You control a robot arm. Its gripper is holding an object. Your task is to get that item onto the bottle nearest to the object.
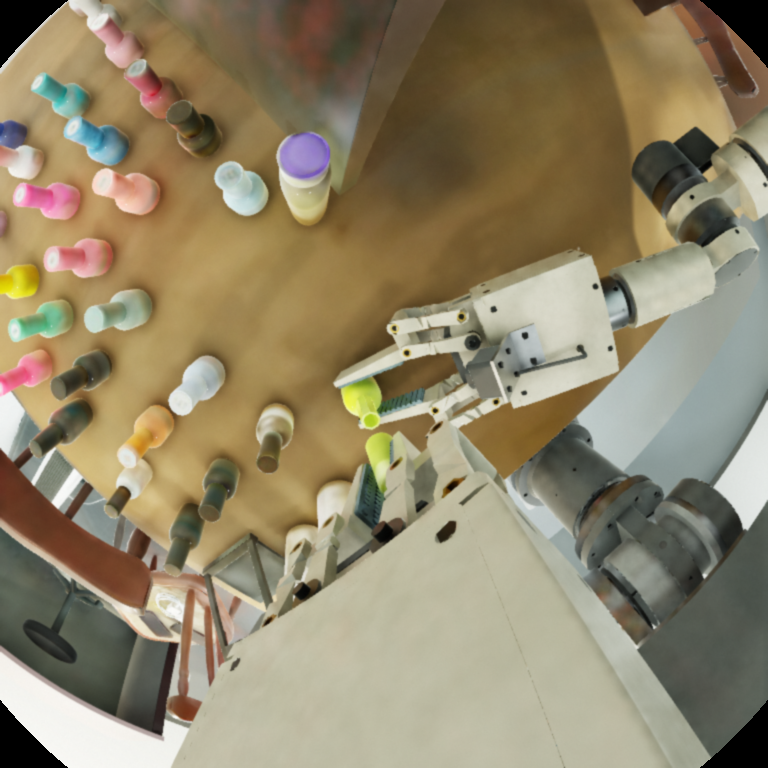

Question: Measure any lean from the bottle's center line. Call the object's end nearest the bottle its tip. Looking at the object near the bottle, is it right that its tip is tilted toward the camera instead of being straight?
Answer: Yes
